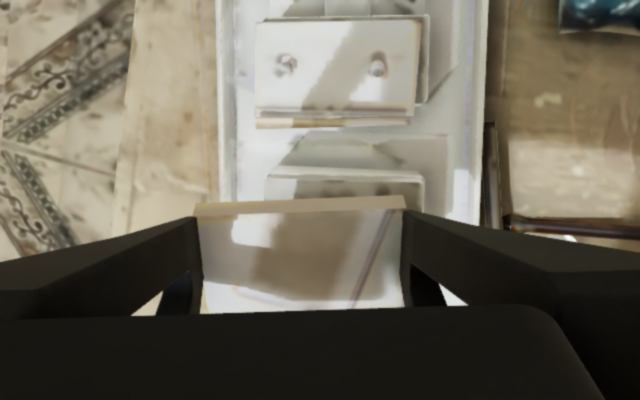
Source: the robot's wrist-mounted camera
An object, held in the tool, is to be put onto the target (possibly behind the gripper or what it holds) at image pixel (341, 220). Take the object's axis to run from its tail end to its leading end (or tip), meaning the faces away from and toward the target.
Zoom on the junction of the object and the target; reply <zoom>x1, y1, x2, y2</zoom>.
<zoom>120, 20, 500, 400</zoom>
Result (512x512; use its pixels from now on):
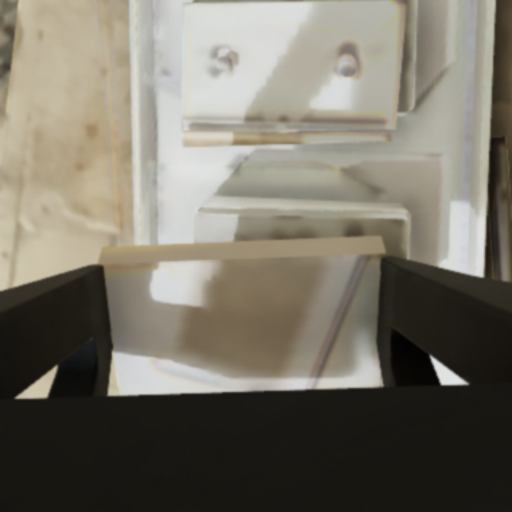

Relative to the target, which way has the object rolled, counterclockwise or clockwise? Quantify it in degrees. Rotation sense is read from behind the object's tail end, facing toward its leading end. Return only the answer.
counterclockwise, 1°

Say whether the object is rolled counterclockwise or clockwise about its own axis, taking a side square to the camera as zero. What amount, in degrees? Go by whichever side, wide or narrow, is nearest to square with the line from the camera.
counterclockwise, 3°

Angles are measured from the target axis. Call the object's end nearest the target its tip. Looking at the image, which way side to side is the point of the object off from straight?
Left

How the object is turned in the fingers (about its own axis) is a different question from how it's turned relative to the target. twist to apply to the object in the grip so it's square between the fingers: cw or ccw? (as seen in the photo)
cw

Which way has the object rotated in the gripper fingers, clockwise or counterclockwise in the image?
Counterclockwise

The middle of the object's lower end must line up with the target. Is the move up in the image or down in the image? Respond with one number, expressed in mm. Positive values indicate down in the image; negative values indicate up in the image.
0

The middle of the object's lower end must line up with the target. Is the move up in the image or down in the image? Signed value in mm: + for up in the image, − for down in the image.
0

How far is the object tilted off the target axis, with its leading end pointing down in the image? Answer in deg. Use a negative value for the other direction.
-22

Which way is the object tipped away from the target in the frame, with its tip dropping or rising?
rising
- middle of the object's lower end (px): [247, 306]
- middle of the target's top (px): [298, 269]
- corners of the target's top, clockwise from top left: [191, 212], [411, 217], [408, 328], [193, 317]
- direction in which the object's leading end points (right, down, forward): [-0.03, -0.53, 0.85]

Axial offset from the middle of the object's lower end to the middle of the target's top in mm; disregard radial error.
Unclear when looking along the axis: probably 17 to 35 mm. A look from the side would settle it.
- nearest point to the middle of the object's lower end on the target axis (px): [272, 306]
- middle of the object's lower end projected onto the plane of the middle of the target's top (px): [277, 269]
